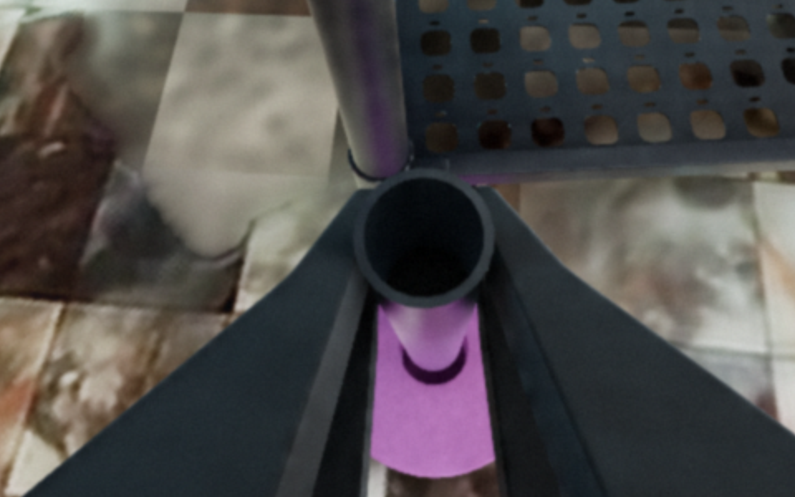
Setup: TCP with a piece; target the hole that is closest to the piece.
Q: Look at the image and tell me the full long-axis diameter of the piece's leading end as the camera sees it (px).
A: 59

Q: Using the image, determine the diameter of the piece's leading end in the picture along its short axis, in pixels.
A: 55

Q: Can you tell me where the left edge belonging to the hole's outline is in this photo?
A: (398, 347)

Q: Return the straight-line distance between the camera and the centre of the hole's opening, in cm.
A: 22.9 cm

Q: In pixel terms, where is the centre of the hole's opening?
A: (433, 347)

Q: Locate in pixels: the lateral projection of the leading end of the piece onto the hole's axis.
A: (433, 346)

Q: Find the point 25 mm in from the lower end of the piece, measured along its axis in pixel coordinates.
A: (432, 332)

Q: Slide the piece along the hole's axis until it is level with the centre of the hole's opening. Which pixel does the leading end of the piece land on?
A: (433, 342)

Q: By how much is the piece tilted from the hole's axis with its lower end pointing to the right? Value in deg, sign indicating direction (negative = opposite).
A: 0

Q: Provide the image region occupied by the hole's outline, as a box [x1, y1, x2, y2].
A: [398, 311, 468, 385]

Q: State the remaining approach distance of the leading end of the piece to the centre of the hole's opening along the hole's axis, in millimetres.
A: Hard to tell from nearly end-on: roughly 0 to 22 mm. A side view would settle it.

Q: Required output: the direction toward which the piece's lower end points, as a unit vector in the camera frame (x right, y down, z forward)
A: [0.04, 0.41, 0.91]

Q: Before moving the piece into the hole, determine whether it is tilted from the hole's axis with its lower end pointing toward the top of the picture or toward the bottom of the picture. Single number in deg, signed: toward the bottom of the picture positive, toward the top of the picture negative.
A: -2

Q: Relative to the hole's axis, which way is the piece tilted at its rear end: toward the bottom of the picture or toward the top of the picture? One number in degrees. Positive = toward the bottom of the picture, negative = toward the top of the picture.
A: 2

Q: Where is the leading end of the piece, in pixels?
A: (433, 341)
